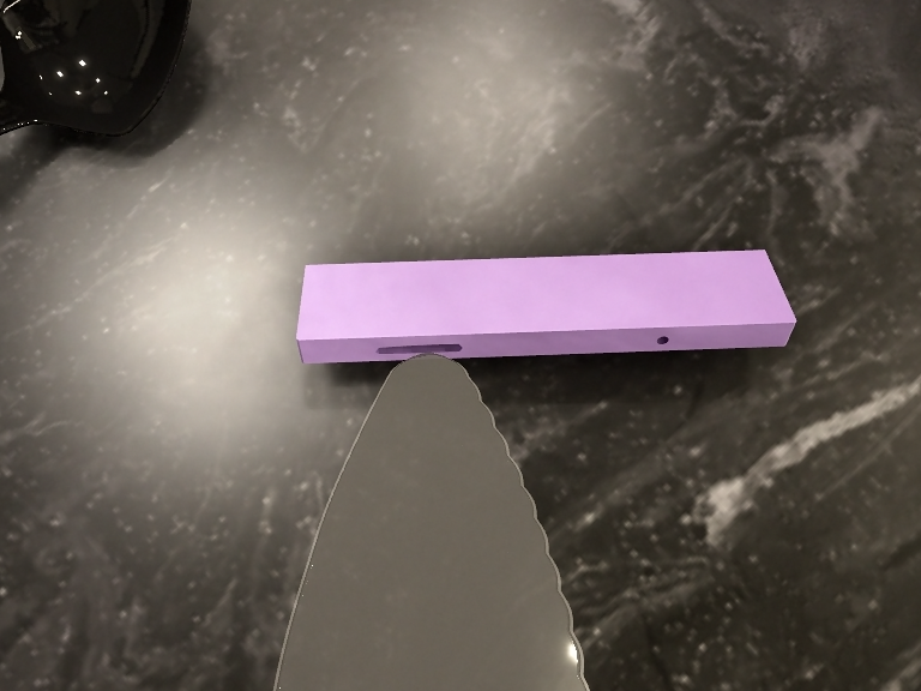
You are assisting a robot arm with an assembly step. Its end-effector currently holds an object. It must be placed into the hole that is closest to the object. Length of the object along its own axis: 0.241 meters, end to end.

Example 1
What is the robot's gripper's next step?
Move the object 2.3 mm left and 8.5 mm away from the camera. Then guide it straight in.

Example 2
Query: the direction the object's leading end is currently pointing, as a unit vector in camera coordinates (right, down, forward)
[-0.04, -0.75, 0.66]

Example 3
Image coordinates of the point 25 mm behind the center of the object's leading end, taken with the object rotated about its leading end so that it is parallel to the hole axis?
[429, 429]

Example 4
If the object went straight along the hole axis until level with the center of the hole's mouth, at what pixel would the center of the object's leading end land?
[427, 328]

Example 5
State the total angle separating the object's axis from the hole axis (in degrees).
1
